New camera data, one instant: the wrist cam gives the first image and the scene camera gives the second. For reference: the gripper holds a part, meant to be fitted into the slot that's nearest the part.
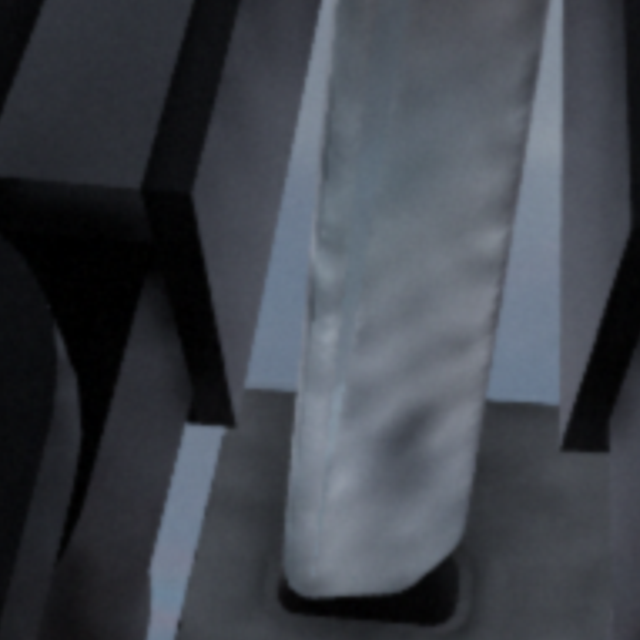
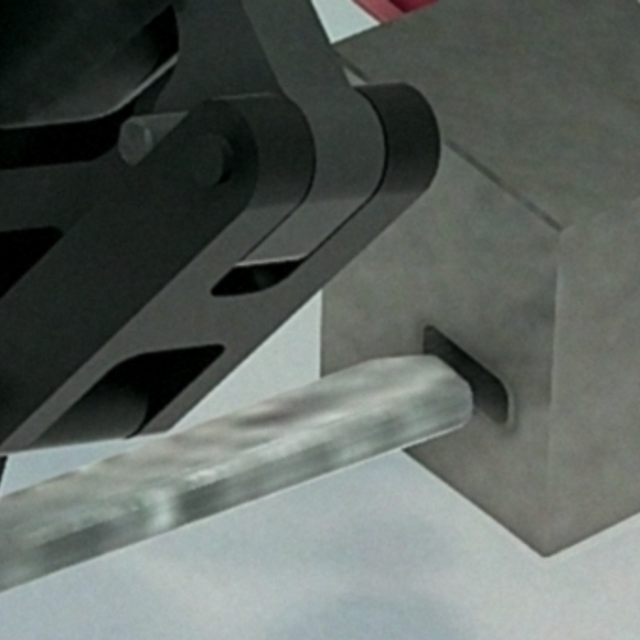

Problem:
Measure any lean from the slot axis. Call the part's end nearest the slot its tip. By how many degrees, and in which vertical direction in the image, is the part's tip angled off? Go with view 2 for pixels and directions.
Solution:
3° down

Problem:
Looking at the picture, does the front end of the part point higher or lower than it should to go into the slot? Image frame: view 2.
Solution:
lower

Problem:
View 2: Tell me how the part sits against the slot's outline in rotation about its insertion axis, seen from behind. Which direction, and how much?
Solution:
Counterclockwise, 15 degrees

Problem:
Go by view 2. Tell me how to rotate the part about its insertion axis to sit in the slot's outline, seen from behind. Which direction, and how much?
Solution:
Clockwise, 15 degrees

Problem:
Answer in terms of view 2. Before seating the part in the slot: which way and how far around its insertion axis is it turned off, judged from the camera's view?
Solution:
counterclockwise 15°

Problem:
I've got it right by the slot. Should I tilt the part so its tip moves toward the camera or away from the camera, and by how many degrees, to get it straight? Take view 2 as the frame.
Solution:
Tip toward the camera, 3°

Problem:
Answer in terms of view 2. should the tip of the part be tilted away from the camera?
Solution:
no

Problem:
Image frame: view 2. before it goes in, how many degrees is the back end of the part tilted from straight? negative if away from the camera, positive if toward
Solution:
+3°
